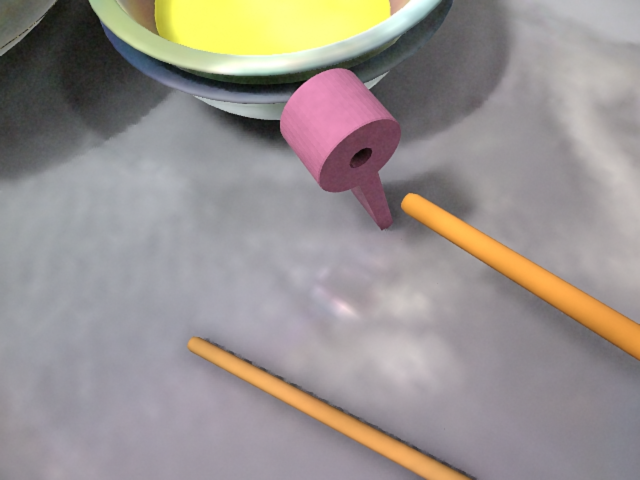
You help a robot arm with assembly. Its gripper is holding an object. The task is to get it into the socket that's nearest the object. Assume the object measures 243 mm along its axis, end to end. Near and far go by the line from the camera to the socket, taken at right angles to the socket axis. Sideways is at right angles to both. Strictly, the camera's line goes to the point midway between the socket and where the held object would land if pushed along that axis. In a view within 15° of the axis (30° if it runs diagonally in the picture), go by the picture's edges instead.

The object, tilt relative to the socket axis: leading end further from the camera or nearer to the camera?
Further
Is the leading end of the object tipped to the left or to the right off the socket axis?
Left
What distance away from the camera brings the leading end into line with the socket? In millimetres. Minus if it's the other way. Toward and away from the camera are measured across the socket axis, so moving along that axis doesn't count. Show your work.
Leading end at [406, 200], socket at [360, 158]
Gap along the axis ≈ 23.9 mm
Pushed straight in, it lands at [361, 146]
Its miss has a component of 8.1 px nearer to the camera
Scale that way ≈ 1.51 px/mm
Offset = 8.1 / 1.51 = 5.4 mm
=> 5.4
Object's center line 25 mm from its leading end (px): [478, 244]
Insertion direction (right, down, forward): [-0.52, -0.75, 0.40]
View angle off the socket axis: 61°
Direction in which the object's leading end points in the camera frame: [-0.70, -0.52, 0.49]
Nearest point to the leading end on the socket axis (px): [404, 210]
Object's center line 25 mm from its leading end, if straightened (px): [460, 265]
